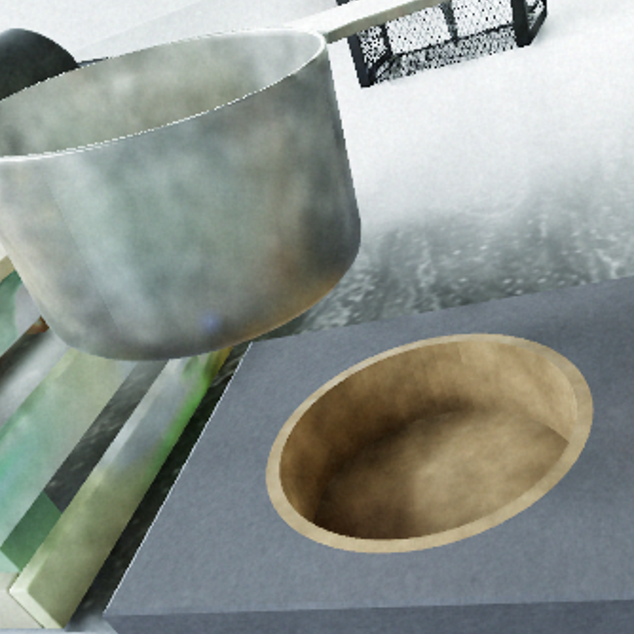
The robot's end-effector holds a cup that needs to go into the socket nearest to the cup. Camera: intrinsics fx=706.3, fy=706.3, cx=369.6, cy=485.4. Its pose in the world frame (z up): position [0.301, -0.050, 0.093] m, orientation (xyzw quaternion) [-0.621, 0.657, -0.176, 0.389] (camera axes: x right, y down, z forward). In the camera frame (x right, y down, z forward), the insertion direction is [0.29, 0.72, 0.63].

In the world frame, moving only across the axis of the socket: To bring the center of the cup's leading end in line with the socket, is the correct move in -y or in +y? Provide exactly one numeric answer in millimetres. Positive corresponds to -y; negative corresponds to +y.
21.2

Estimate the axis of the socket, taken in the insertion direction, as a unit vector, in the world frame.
[0.00, 0.00, -1.00]

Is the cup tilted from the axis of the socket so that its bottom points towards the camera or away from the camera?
Away

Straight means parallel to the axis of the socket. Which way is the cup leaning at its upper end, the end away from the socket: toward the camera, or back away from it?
Toward the camera

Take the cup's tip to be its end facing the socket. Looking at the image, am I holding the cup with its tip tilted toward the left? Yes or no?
Yes

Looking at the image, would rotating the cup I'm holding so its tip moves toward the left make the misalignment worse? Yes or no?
Yes

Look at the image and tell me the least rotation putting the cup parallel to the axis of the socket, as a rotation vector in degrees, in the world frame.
[-7, 1, 0]

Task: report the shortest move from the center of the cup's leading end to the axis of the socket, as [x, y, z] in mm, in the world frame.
[-1.2, -21.2, 0.0]

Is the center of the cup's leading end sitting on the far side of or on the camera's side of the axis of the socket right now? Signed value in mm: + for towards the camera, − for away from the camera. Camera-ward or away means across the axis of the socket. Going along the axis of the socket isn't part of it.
-7.9

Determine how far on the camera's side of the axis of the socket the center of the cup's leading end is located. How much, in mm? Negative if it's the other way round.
-7.9

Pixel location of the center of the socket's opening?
(420, 427)

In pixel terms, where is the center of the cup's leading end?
(211, 280)

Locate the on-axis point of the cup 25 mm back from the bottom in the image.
(135, 72)

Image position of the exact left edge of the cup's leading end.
(61, 324)

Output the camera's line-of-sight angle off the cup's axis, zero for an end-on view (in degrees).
66 deg

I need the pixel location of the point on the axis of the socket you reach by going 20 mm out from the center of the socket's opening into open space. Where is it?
(383, 311)

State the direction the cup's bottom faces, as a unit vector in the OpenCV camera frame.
[0.18, 0.72, 0.68]

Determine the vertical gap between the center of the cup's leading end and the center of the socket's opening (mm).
29.7 mm

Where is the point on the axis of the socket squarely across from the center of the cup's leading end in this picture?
(361, 244)

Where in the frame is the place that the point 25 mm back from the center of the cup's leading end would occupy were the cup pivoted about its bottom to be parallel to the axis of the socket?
(113, 78)

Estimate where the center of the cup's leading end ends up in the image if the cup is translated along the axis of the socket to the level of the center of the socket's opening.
(291, 447)
